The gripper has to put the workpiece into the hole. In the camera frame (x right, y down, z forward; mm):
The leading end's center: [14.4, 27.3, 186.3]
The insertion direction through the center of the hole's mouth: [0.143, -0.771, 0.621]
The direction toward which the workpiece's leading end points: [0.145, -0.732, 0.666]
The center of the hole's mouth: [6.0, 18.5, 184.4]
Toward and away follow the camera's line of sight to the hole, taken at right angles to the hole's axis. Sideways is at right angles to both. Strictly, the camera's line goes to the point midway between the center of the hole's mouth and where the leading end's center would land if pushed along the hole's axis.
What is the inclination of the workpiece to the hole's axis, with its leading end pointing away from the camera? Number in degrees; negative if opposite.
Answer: 3
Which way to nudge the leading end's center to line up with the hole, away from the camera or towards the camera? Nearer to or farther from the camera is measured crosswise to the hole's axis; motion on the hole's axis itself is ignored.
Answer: Towards
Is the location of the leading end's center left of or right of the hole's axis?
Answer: Right
